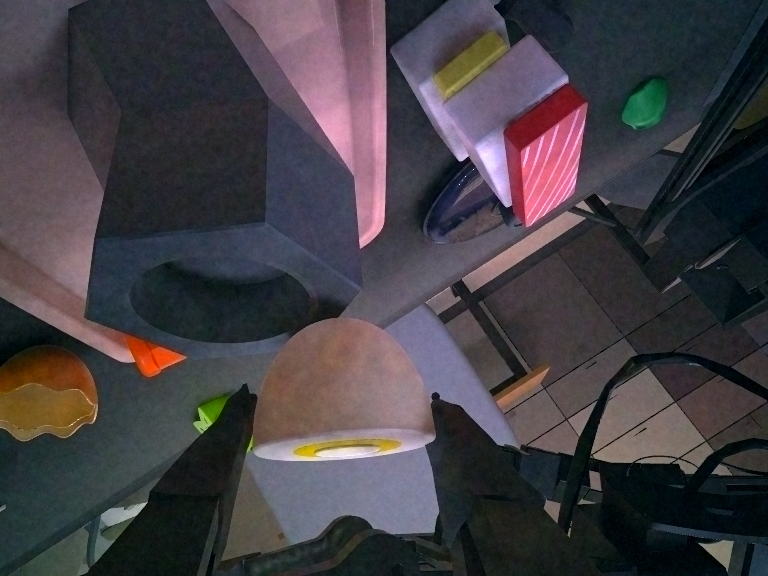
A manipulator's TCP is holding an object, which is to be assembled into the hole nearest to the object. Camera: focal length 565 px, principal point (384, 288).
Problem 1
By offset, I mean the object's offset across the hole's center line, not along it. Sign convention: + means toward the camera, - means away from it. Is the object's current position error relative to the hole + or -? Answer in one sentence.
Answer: The error is -.

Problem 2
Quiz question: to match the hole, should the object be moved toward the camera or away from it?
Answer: Toward it

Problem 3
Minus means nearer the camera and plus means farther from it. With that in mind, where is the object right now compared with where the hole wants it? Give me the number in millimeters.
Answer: +2.2 mm

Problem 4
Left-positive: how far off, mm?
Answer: -26.2 mm

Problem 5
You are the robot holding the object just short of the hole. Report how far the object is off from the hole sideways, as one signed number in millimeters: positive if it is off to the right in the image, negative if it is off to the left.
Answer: +26.2 mm

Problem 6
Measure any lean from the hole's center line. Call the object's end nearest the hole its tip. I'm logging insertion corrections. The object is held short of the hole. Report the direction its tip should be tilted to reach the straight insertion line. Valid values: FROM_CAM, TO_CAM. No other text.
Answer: FROM_CAM
